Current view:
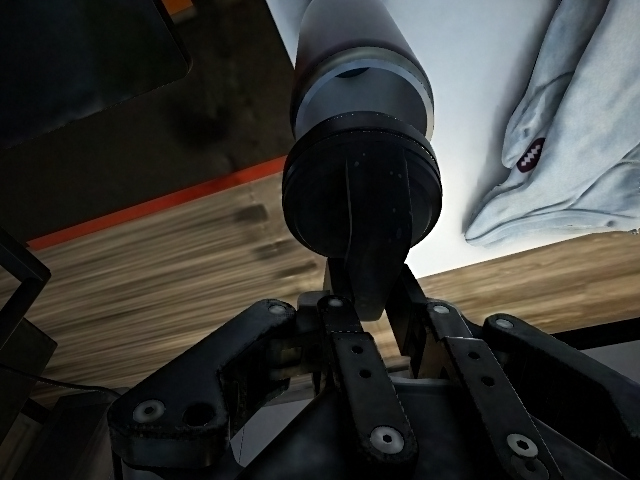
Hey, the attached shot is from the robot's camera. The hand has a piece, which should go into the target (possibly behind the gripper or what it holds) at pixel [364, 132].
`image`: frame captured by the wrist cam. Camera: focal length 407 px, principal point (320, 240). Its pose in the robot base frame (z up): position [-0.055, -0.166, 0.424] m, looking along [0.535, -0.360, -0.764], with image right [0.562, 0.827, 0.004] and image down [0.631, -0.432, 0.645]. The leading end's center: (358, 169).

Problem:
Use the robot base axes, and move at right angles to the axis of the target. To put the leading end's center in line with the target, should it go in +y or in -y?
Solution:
+y

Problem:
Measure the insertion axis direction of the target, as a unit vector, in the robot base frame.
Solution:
[0.00, 0.00, -1.00]

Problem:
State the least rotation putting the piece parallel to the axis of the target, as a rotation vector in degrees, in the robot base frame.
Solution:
[-7, -8, 0]

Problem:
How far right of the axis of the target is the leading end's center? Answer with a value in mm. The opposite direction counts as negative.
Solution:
-6

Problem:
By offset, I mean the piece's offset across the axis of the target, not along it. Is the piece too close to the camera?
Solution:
No.

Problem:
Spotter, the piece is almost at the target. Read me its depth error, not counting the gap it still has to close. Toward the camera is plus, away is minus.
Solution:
-6 mm

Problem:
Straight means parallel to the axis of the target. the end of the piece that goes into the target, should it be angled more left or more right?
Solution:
left

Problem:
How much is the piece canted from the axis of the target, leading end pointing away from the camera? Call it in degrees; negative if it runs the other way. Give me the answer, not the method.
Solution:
-9.8

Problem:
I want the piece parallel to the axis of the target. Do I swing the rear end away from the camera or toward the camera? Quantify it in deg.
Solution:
Toward, 9.8 degrees

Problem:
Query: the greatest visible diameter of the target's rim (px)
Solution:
128 px

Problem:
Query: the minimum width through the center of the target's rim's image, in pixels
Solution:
116 px

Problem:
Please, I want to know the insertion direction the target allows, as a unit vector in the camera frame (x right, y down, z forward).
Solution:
[0.00, -0.65, 0.76]

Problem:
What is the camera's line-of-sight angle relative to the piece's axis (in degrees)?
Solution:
40.8 degrees

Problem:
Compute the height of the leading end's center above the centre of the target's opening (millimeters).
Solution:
28 mm

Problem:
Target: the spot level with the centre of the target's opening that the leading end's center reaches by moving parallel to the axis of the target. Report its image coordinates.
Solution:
(354, 144)
